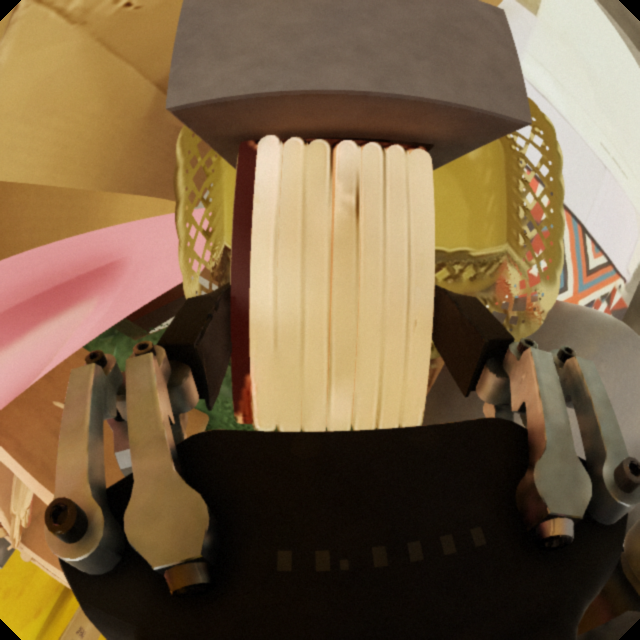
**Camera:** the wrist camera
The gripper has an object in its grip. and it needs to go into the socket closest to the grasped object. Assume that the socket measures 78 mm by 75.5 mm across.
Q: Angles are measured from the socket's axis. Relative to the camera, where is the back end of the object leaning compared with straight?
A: Toward the camera
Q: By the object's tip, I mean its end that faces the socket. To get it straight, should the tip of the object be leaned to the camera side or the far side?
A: Lean it 9° to the camera side.
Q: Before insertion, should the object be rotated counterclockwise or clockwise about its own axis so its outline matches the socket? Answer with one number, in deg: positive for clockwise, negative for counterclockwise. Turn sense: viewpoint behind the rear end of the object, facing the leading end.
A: -1
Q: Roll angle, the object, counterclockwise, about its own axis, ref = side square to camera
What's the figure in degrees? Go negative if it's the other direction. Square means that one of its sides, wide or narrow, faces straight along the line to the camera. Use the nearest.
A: -4
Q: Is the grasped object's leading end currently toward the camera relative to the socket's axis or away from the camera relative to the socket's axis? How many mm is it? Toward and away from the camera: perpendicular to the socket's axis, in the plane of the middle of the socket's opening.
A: toward, 7.8 mm
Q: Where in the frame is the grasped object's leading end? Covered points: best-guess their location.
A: (329, 170)
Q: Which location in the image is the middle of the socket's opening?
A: (336, 161)
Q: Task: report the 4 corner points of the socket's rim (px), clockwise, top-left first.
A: (243, 142), (437, 145), (391, 177), (269, 178)
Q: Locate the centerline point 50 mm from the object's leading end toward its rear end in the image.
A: (328, 272)
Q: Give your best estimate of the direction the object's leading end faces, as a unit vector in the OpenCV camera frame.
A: [0.01, -0.99, -0.11]
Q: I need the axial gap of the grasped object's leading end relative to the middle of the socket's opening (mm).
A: 7.0 mm
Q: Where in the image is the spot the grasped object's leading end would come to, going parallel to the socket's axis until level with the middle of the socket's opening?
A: (328, 157)
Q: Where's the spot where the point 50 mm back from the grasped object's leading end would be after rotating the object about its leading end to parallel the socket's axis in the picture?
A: (331, 272)
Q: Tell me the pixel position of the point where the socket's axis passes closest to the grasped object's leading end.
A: (336, 174)
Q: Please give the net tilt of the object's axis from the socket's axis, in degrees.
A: 9 deg
